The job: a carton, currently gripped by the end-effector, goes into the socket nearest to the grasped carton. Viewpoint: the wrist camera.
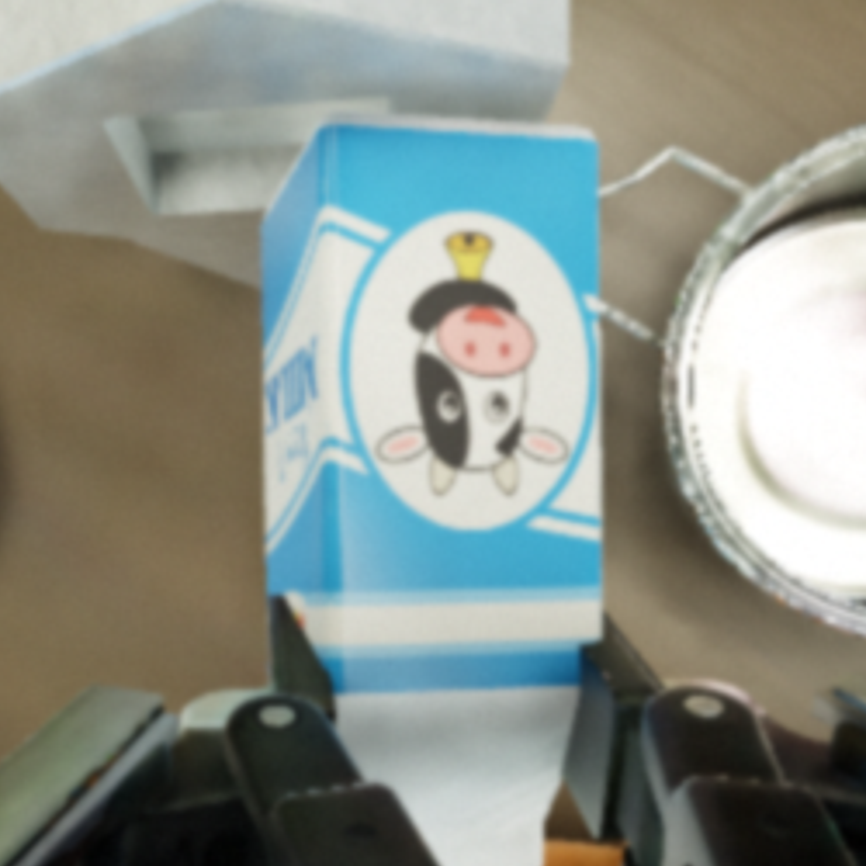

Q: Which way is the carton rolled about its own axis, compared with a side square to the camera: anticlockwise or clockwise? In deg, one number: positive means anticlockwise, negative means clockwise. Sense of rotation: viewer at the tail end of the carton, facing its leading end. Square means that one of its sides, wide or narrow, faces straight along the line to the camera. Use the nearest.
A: -20
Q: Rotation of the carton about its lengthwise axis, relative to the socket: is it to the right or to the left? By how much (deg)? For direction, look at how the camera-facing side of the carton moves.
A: 17 degrees right
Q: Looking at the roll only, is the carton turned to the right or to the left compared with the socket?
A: Right
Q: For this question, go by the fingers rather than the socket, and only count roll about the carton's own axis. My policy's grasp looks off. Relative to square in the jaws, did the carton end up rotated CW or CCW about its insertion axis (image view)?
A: CW
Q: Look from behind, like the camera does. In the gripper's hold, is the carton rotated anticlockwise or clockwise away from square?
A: It's rotated clockwise by 11 degrees.
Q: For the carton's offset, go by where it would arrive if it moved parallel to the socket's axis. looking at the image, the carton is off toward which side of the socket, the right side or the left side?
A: the right side
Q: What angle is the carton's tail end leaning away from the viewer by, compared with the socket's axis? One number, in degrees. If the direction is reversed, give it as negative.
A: -1
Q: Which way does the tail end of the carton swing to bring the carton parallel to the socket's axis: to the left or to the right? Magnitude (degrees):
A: 0 degrees
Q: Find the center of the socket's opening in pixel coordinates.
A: (257, 164)
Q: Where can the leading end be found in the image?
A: (414, 169)
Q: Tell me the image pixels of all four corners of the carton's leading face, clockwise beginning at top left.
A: (322, 103), (600, 122), (485, 220), (262, 209)
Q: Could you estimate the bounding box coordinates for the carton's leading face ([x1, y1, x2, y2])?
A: [262, 103, 600, 220]
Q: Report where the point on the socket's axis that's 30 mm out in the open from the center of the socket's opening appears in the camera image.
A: (260, 360)
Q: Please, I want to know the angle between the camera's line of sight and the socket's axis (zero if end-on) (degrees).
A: 69
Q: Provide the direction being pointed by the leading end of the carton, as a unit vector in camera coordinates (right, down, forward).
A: [-0.01, -1.00, 0.00]
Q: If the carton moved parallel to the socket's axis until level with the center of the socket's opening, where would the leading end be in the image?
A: (414, 150)
